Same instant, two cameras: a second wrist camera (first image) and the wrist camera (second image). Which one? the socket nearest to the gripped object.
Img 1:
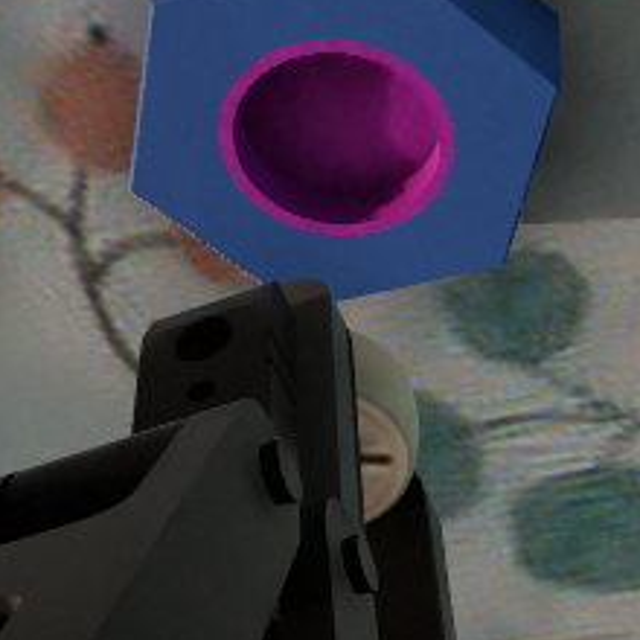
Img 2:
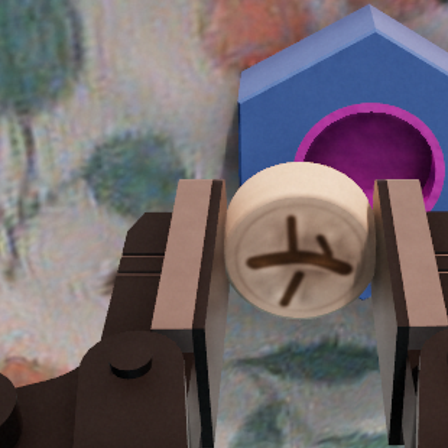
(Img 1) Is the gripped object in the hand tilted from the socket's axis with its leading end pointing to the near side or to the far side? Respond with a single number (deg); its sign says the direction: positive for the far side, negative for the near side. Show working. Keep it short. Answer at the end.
If it were straight, the gripped object would be seen about 44° from end-on
It's seen about 43° from end-on
Its rear end leans 44 - 43 = 1° to the near side, so its leading end points to the far side
=> 1
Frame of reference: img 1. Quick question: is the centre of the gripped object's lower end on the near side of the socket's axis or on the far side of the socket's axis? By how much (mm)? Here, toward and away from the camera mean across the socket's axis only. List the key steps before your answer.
Img 1: leading end at (308, 400), socket at (336, 141)
Img 2: leading end at (300, 225), socket at (369, 174)
Let g be the gap along the axis, d the offset away from img 1's camera, and s the offset to the right in img 1
s ≈ 1.9 mm
In img 1 it looks 30.0 mm out along the axis: 0.57 g + 0.82 d - 0.01 s = 30.0
In img 2 it looks 6.3 mm out along the axis: 0.42 g - 0.57 d + 0.7 s = 6.3
Solving: g = 31.7 mm, d = 14.6 mm
=> 14.6 mm to the far side
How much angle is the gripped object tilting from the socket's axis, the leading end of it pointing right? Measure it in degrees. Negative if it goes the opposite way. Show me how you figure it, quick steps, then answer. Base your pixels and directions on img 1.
Leading end at (308, 400)
10 mm back along its center line: (305, 461)
If it were straight, that would be at (298, 463)
The difference has a component of 6.7 px right
At about 9.02 px/mm, that's 6.7 / 9.02 = 0.7 mm
Its rear end leans asin(0.7 / 10) = 4° that way, so its leading end points left
=> -4
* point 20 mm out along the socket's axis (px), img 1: (318, 239)
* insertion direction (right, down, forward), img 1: [0.08, -0.59, 0.80]
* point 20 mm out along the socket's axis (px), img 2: (377, 221)
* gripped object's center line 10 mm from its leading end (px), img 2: (300, 259)
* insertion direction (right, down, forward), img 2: [-0.08, -0.47, 0.88]
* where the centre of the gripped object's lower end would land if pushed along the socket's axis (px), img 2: (298, 150)
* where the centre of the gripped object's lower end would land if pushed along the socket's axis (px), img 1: (335, 234)
